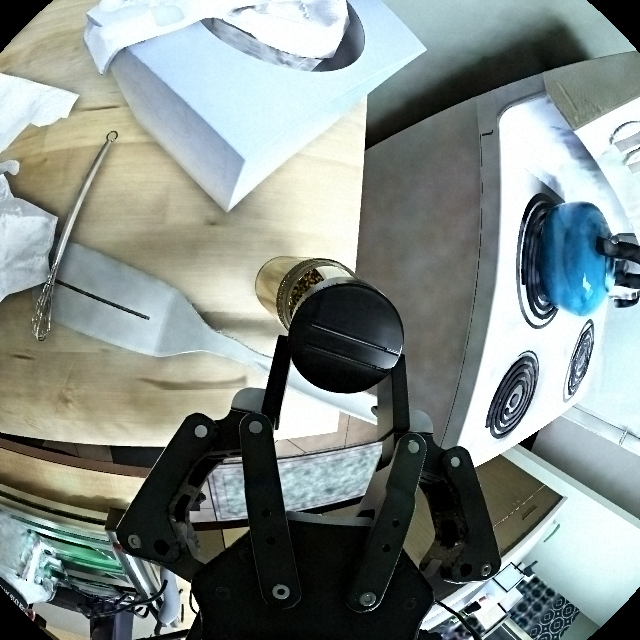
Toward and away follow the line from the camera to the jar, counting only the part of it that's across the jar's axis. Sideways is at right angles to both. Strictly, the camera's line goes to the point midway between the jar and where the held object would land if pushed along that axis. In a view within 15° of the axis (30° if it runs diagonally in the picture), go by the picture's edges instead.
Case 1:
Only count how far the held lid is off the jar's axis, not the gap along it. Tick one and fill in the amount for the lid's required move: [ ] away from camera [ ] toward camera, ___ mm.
Toward camera, 7 mm
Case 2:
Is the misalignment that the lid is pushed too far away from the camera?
Yes
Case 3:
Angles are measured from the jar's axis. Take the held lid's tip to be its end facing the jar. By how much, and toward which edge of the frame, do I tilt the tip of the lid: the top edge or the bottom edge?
12° toward the bottom edge
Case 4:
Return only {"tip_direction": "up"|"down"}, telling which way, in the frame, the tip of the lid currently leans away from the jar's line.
{"tip_direction": "up"}
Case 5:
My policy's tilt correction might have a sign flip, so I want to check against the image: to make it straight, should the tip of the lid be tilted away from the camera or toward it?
The tip should be tilted toward the camera.
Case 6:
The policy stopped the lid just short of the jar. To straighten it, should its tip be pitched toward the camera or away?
Its tip should be pitched toward the camera.
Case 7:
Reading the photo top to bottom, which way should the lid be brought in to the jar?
Toward the top
